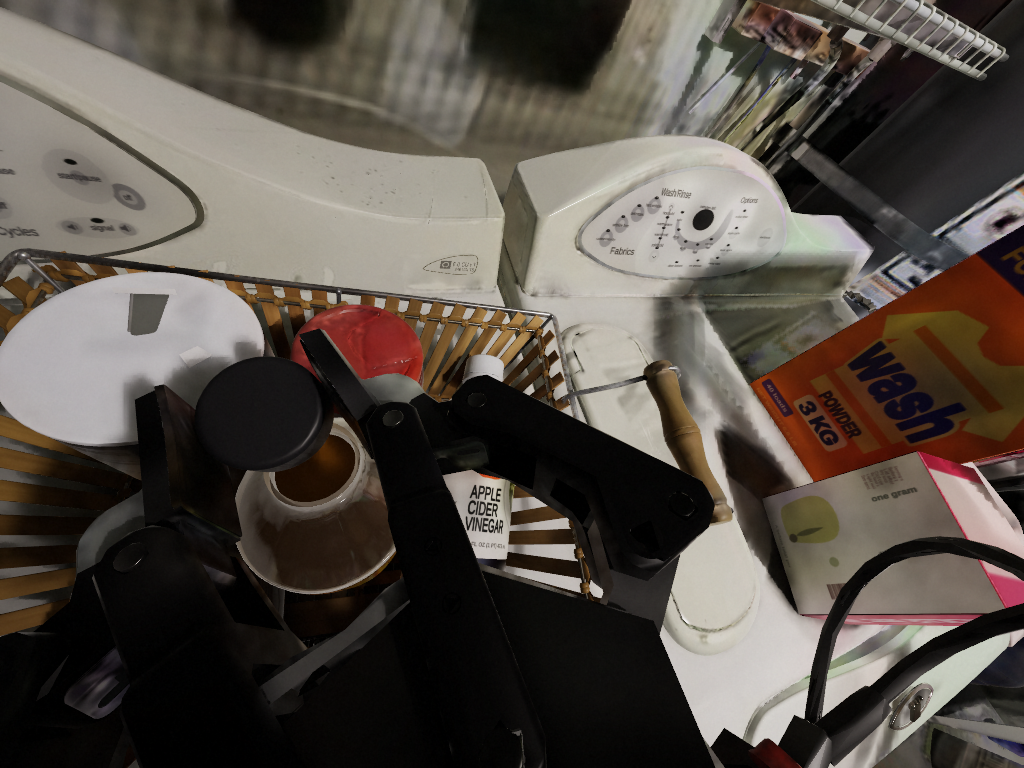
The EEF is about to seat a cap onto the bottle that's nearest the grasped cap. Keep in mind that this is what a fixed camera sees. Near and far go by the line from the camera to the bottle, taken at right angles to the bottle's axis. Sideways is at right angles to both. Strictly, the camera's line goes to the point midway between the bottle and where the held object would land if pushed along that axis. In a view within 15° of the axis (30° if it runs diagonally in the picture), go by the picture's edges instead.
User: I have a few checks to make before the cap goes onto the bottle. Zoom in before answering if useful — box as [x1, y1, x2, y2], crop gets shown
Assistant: [70, 290, 380, 600]
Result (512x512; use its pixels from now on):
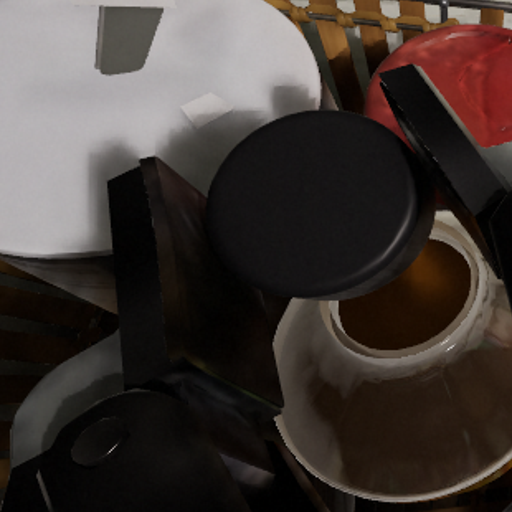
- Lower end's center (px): [343, 211]
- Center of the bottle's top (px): [401, 282]
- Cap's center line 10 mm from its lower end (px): [324, 200]
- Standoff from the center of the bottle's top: 7.6 mm
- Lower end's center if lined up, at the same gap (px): [395, 269]
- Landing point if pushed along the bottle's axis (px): [352, 228]

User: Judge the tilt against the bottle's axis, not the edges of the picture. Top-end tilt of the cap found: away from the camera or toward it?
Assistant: The top end is tilted 12° toward the camera.

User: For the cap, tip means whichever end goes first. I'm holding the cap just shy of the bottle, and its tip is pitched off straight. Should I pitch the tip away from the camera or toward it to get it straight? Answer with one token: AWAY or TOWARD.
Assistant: TOWARD

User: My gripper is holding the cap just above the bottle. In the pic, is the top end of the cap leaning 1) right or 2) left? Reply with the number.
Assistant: 2

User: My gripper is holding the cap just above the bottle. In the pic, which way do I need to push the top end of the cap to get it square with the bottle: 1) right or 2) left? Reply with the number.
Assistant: 1

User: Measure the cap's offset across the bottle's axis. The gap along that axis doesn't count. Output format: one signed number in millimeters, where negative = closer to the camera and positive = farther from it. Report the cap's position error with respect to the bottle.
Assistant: 13.7
